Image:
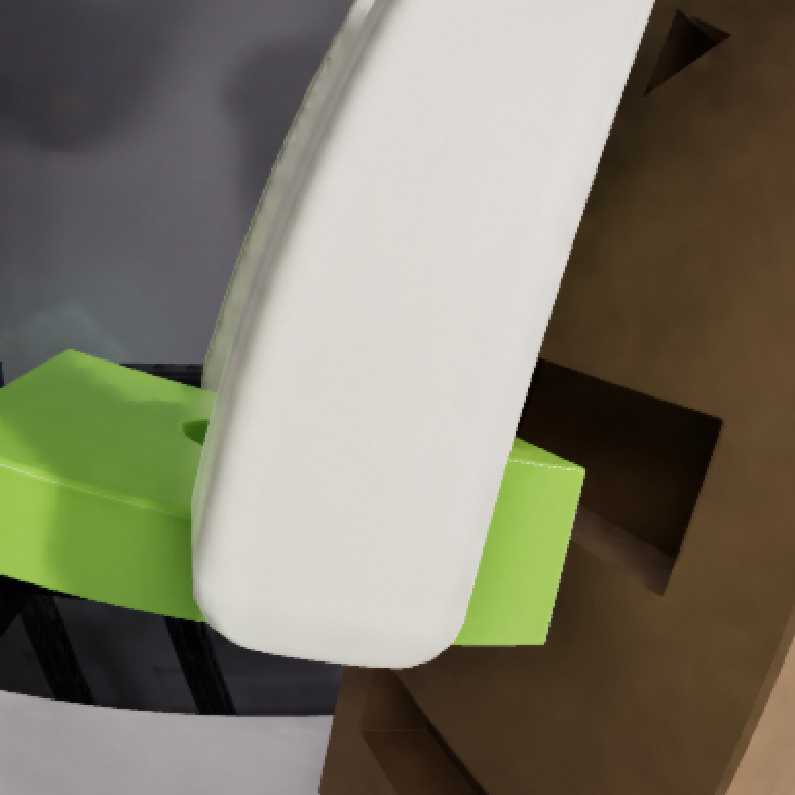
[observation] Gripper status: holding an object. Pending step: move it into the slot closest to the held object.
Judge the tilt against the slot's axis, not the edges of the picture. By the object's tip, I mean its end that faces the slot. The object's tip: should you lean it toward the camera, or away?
away
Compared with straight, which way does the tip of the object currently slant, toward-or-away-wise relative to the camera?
Toward the camera
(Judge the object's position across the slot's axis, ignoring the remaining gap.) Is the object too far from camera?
Yes
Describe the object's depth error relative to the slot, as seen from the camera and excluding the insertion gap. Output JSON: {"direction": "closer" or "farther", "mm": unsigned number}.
{"direction": "farther", "mm": 3.2}
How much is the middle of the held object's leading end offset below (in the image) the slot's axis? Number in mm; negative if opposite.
+9.1
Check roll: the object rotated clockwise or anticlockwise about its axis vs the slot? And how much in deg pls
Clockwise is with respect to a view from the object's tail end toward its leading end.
Anticlockwise, 3°
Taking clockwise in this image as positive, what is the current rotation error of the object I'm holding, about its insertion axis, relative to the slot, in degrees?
-3°
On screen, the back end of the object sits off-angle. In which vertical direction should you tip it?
Up
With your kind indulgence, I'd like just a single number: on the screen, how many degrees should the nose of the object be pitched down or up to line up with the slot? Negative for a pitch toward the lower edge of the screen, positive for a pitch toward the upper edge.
-3°
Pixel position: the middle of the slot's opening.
(544, 437)
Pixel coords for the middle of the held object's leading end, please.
(457, 482)
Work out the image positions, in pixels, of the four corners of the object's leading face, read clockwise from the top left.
(410, 382), (590, 469), (548, 646), (386, 487)
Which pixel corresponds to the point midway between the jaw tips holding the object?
(256, 470)
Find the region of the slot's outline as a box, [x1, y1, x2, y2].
[437, 334, 723, 597]
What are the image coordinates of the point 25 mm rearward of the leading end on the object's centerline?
(282, 449)
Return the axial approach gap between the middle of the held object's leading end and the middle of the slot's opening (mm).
10.8 mm
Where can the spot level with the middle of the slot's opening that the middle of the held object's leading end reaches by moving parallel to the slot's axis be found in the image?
(519, 494)
